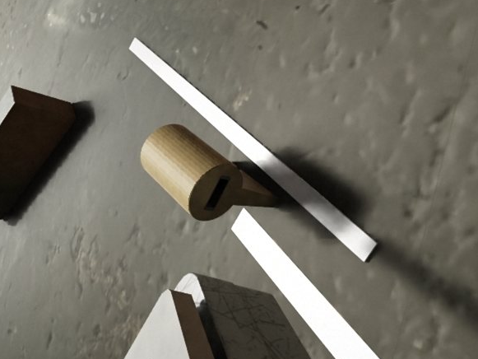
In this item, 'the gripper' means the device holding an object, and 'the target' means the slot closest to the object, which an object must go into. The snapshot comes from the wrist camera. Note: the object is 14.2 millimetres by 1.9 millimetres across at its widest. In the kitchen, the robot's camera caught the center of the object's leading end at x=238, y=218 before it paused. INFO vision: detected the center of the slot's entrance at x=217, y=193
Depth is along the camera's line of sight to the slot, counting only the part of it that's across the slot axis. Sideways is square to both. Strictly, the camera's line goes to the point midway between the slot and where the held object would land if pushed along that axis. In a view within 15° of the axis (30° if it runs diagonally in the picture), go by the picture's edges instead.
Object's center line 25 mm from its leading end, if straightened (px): x=267, y=244
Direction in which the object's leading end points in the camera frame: [-0.55, -0.42, 0.73]
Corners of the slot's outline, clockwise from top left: x=220, y=178, x=228, y=180, x=214, y=208, x=205, y=206

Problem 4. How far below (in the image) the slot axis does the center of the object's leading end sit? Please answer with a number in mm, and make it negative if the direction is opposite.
+2.8

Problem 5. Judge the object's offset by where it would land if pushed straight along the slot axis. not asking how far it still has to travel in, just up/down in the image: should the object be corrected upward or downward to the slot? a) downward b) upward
b
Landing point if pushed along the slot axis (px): x=213, y=196
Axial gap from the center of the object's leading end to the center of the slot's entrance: 24.7 mm

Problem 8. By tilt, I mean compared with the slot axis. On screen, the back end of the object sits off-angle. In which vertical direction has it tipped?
Down

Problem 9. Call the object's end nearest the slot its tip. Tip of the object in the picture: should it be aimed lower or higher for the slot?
lower

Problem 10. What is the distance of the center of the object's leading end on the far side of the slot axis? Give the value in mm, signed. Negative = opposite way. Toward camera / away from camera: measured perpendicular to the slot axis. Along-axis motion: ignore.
-0.5

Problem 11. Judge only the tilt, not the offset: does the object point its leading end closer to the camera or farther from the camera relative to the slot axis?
Farther

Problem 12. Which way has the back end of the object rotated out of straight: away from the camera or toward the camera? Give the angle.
Toward the camera, 9°
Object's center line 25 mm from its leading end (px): x=261, y=245
